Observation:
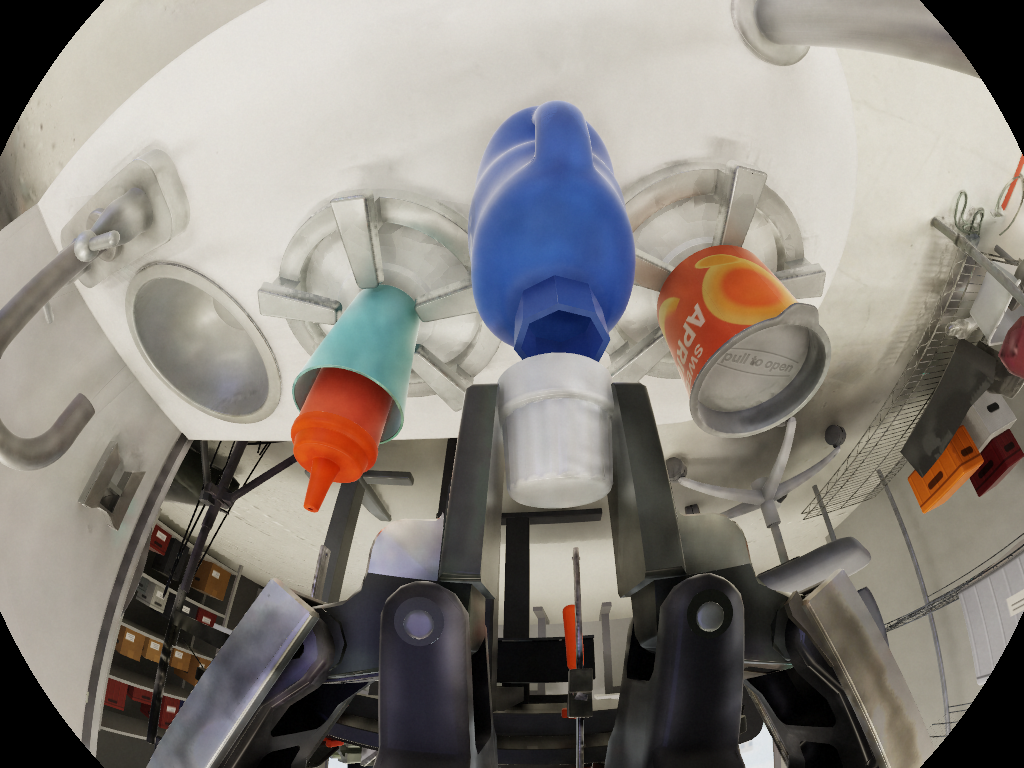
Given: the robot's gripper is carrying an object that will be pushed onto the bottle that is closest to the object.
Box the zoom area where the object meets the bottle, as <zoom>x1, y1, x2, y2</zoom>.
<zoom>420, 250, 700, 530</zoom>
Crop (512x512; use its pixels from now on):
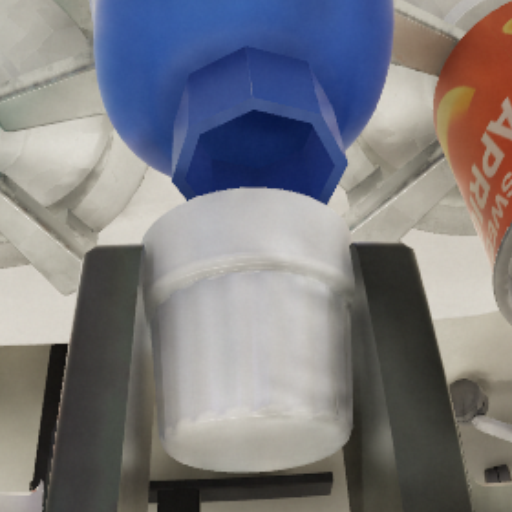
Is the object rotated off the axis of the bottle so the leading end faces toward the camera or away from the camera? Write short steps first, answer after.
If it were straight, the object would be seen about 46° from end-on
It's seen about 56° from end-on
Its back end leans 56 - 46 = 10° away from the camera, so its leading end points toward the camera
Answer: toward
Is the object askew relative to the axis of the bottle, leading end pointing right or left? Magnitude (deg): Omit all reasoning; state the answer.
right, 1 degree
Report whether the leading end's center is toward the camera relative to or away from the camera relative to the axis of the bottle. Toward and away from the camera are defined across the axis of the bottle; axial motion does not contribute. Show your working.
Leading end at (246, 252), bottle at (260, 173)
Gap along the axis ≈ 3.6 mm
Pushed straight on, it lands at (244, 231)
Its miss has a component of 56.1 px away from the camera
Scale that way ≈ 6.51 px/mm
Offset = 56.1 / 6.51 = 8.6 mm
Answer: away
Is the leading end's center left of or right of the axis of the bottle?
left
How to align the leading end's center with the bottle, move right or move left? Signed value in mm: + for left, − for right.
-2.5
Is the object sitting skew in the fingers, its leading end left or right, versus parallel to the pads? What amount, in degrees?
left, 1 degree
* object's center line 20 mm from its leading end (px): (254, 415)
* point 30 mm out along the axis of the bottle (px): (285, 407)
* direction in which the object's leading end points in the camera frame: [0.01, -0.82, 0.57]
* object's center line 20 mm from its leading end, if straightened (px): (256, 399)
